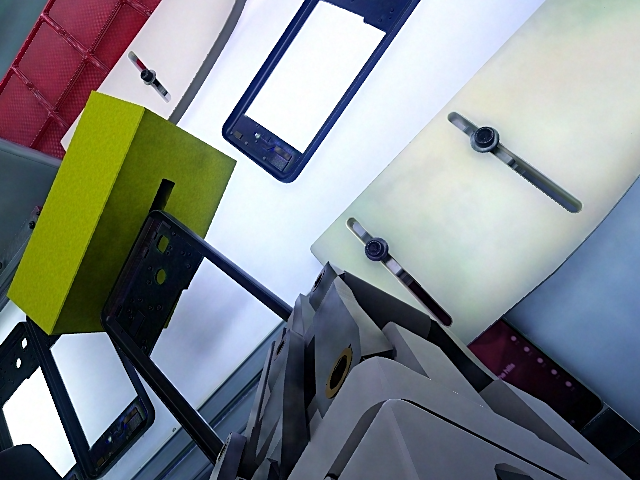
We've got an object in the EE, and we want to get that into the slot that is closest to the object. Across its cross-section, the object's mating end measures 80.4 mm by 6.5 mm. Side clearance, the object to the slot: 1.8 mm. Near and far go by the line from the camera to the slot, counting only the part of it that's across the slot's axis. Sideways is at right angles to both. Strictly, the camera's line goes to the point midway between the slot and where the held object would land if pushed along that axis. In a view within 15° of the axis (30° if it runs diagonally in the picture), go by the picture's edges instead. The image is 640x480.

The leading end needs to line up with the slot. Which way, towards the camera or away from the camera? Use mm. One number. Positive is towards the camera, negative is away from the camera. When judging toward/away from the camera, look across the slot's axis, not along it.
-5.4
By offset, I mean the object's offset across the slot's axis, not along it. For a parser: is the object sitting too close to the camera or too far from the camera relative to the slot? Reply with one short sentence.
It is too close to the camera.
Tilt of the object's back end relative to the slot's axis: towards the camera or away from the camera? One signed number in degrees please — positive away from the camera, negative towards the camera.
-1
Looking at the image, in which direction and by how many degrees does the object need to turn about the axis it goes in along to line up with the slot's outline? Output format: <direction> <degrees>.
clockwise 2
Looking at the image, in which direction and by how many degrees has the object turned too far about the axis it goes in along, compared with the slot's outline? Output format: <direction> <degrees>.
counterclockwise 2
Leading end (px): [128, 263]
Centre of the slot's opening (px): [143, 240]
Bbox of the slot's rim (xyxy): [111, 177, 175, 300]
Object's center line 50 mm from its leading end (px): [173, 308]
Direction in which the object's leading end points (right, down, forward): [-0.75, -0.45, 0.49]
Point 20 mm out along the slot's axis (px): [163, 252]
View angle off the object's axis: 41°
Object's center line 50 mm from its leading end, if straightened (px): [182, 298]
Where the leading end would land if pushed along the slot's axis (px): [121, 259]
